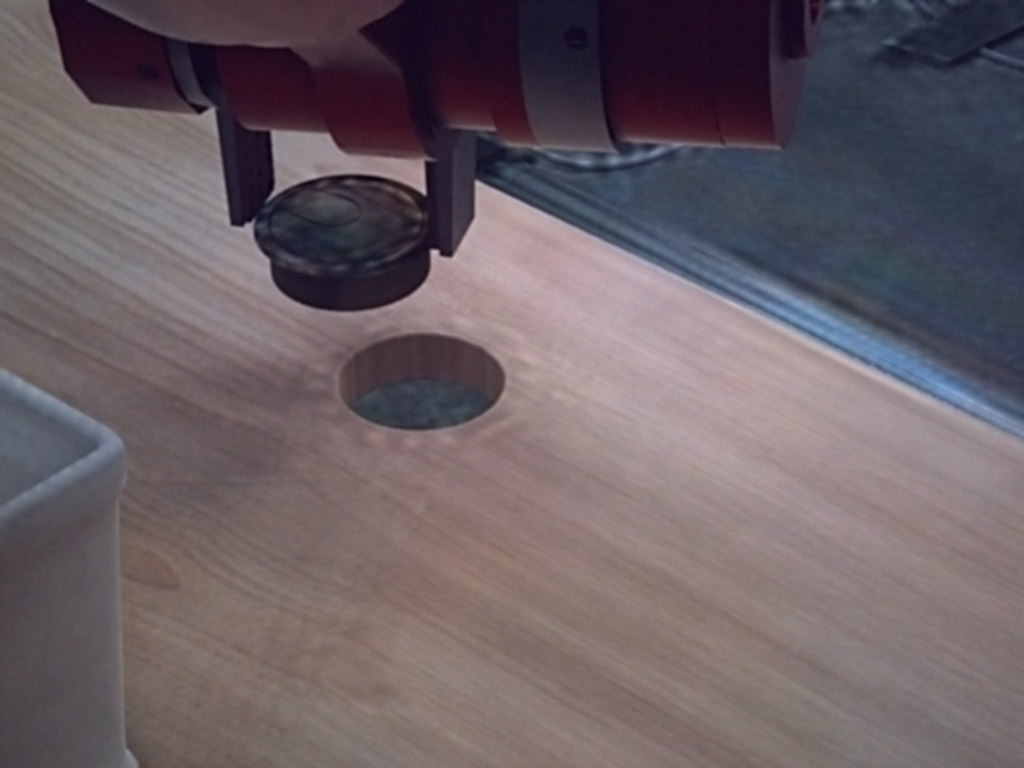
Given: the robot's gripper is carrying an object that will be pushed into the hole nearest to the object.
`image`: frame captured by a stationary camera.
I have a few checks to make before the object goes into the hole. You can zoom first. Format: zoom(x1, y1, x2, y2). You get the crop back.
zoom(100, 40, 640, 580)
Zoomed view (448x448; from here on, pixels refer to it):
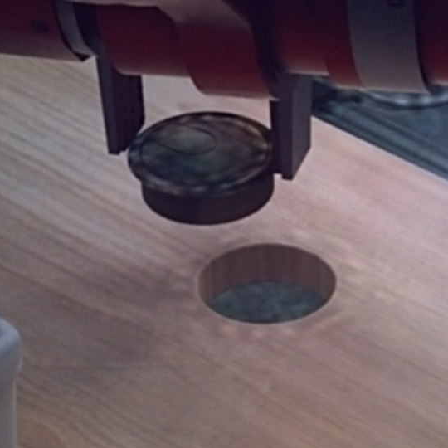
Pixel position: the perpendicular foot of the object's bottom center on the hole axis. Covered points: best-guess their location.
(264, 200)
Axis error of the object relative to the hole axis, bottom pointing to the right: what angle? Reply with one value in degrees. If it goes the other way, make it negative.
+1
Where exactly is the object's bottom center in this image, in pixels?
(208, 188)
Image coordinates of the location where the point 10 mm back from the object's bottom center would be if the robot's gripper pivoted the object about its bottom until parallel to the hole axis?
(207, 162)
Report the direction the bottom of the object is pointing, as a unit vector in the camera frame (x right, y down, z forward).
[0.02, 0.82, 0.58]
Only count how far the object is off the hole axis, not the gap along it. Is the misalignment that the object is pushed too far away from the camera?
Yes
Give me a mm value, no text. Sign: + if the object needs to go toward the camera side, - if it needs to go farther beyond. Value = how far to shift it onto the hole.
7.8
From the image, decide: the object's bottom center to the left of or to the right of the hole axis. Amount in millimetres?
17.6 mm left
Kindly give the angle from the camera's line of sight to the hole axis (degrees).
55
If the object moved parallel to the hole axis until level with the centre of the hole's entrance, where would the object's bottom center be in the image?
(211, 270)
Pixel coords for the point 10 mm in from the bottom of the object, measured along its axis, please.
(206, 162)
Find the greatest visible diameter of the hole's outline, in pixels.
137
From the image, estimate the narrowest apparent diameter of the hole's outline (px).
79
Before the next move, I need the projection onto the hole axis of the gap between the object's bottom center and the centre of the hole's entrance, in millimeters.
31.7
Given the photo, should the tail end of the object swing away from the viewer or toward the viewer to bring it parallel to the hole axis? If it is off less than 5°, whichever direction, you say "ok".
ok
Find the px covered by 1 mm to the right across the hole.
3.1
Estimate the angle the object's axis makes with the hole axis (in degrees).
1
